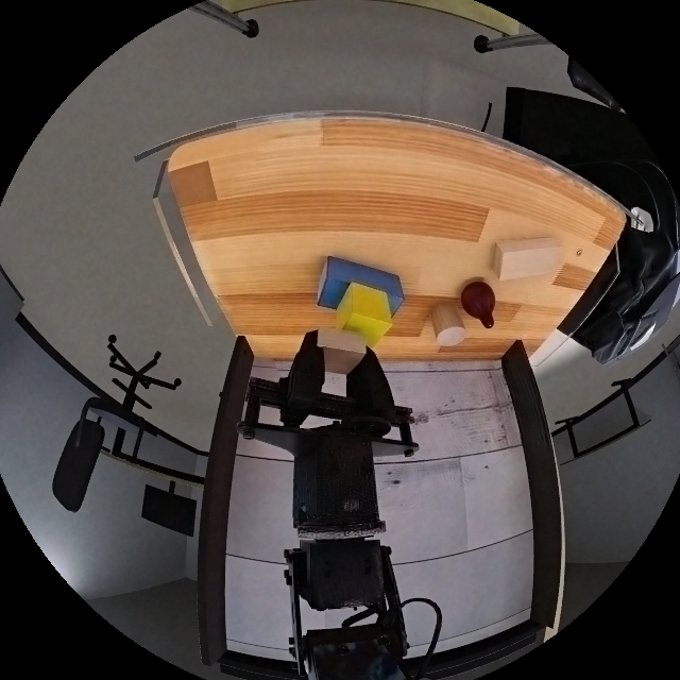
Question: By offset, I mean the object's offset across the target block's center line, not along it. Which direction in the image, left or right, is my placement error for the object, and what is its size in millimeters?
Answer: Left, 17 mm

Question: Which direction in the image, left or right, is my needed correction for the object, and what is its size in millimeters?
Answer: Right, 17 mm

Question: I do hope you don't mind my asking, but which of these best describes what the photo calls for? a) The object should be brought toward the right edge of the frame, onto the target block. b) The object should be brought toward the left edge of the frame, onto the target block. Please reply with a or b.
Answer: a

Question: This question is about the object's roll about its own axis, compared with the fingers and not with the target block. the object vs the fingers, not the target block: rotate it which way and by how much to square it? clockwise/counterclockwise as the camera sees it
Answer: clockwise, 9°

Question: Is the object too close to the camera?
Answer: No.

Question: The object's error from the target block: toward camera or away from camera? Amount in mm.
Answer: Away from camera, 5 mm.

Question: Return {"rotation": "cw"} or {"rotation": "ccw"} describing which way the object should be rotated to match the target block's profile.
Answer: {"rotation": "cw"}

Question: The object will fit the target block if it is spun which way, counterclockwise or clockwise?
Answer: clockwise
